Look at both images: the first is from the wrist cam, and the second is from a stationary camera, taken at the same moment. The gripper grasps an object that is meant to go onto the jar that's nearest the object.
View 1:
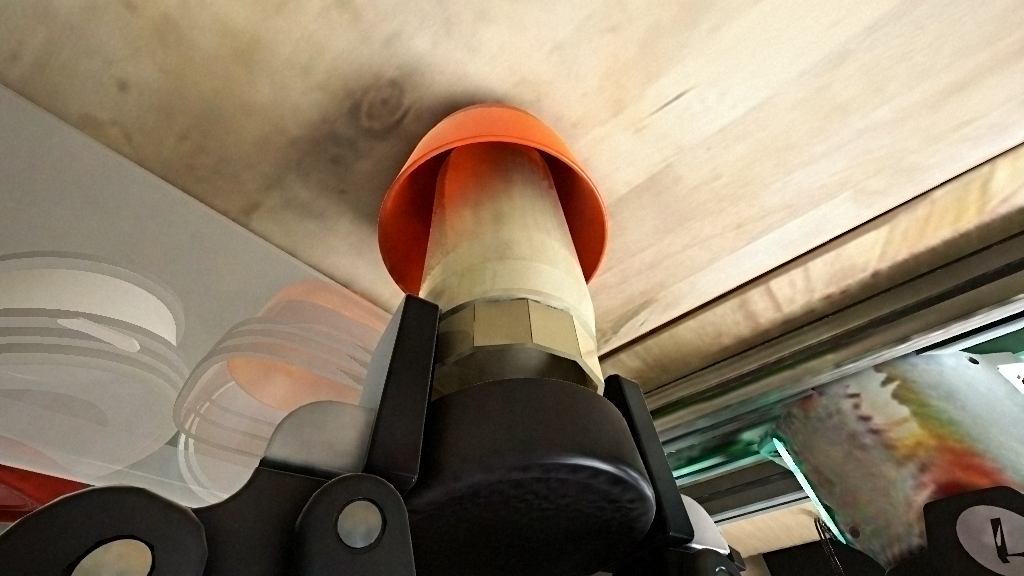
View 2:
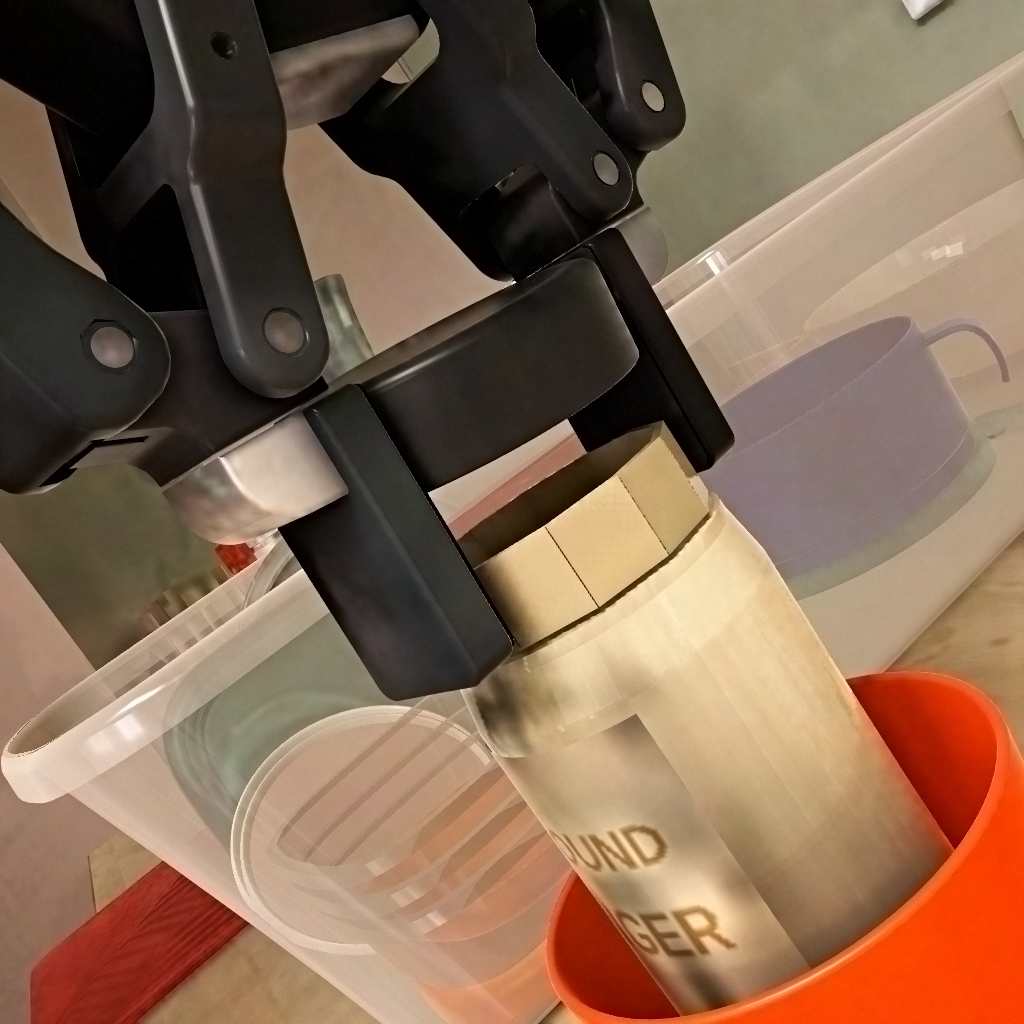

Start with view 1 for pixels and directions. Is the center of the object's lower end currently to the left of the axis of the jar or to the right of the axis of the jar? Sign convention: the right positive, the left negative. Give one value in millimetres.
-0.3
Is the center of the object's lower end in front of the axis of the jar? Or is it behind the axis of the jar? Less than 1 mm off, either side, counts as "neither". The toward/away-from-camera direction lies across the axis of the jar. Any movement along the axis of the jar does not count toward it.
neither
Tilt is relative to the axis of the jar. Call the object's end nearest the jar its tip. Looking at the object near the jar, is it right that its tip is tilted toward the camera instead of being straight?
No
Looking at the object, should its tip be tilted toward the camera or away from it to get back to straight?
toward
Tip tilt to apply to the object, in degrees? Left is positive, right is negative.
-3°
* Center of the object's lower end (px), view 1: (509, 460)
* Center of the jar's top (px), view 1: (508, 406)
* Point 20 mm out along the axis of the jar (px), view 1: (513, 501)
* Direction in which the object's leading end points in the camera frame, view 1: [-0.10, -0.57, 0.82]
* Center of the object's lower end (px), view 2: (481, 436)
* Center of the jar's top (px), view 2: (531, 506)
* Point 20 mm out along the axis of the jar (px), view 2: (451, 385)
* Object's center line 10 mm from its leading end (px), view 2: (446, 371)
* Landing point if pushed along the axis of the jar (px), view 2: (529, 507)
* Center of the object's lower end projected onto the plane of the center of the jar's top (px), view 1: (507, 407)
